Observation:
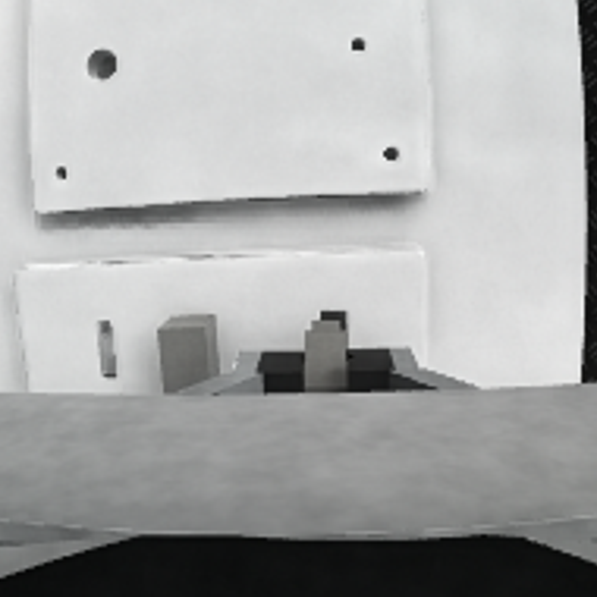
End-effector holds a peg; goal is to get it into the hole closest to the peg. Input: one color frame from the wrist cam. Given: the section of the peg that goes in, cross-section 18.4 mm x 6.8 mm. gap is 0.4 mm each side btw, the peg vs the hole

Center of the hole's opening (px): (334, 345)
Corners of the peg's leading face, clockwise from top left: (311, 320), (340, 320), (338, 387), (312, 387)
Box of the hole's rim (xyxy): [318, 309, 349, 380]
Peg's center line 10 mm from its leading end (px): (326, 373)
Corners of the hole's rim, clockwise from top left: (318, 311), (347, 309), (349, 379), (321, 380)
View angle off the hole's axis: 14°
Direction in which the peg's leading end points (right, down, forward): [-0.01, -0.35, 0.94]
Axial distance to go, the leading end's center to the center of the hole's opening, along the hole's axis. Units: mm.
Can't tell exactly from nearly end-on: roughly 7 to 26 mm. A look from the side would settle it.
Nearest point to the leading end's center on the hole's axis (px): (335, 361)
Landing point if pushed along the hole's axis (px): (325, 339)
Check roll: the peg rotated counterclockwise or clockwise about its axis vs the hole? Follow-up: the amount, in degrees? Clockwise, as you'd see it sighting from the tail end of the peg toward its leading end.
3° clockwise
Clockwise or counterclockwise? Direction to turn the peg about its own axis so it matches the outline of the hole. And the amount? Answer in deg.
3° counterclockwise
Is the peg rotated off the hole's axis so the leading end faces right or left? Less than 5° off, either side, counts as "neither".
neither
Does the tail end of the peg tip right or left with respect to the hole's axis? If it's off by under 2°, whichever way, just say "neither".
neither
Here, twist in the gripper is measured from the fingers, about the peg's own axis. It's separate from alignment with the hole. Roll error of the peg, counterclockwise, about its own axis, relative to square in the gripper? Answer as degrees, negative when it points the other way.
-2
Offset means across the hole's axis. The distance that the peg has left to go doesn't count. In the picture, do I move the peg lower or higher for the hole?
Move it lower in the picture.
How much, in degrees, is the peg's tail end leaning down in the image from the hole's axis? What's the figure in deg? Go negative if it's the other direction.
10
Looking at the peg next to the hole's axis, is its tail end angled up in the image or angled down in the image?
Down
